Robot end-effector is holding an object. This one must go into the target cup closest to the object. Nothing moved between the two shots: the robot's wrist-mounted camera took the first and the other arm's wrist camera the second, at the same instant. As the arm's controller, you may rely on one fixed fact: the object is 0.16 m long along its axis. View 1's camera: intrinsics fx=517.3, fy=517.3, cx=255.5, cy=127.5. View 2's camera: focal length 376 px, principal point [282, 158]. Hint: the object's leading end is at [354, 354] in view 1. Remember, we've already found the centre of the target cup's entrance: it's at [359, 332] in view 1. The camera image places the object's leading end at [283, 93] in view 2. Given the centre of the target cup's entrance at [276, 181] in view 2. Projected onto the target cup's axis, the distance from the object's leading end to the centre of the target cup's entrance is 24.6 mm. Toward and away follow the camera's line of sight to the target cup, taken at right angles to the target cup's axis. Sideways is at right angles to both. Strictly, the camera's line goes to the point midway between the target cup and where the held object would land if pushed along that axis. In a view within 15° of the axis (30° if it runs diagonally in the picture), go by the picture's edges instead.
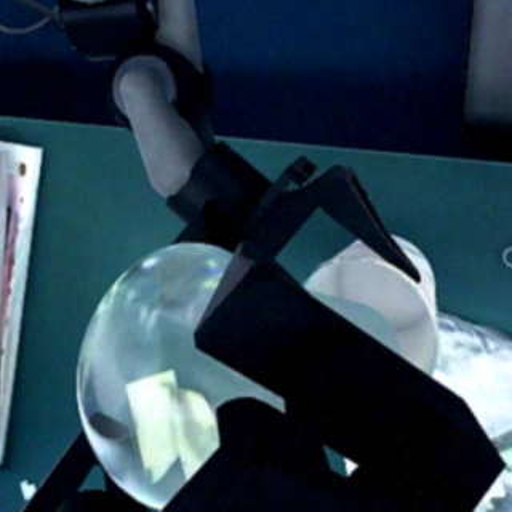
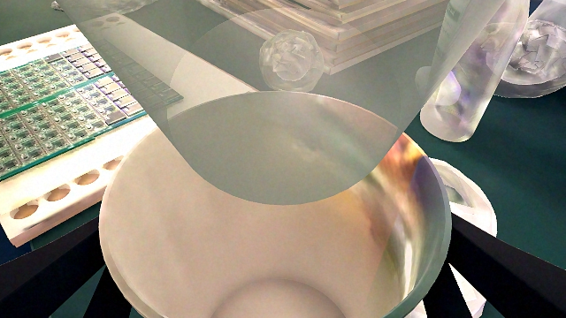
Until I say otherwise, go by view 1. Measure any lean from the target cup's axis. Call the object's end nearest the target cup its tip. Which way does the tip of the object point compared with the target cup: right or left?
Right

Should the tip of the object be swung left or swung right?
It should be swung left.

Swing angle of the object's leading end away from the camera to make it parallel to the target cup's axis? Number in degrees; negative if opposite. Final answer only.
-7

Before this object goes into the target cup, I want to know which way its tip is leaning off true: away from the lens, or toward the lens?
Away from the lens

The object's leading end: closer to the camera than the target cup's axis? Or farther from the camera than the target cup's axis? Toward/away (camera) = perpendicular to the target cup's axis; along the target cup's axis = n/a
farther

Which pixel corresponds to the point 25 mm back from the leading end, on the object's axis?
[331, 355]

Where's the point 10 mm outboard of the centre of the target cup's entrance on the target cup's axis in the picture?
[356, 338]

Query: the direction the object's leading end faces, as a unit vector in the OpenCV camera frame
[0.59, 0.30, 0.75]

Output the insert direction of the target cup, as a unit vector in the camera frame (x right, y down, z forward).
[0.34, 0.04, 0.94]

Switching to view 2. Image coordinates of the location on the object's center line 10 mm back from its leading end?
[283, 65]

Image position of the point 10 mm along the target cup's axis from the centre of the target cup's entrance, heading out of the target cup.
[276, 152]

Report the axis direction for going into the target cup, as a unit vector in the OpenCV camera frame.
[0.00, 0.74, 0.67]

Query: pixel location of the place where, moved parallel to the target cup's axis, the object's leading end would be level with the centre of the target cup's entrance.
[283, 172]

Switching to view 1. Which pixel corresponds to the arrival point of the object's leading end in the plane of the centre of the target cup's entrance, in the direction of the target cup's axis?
[361, 338]
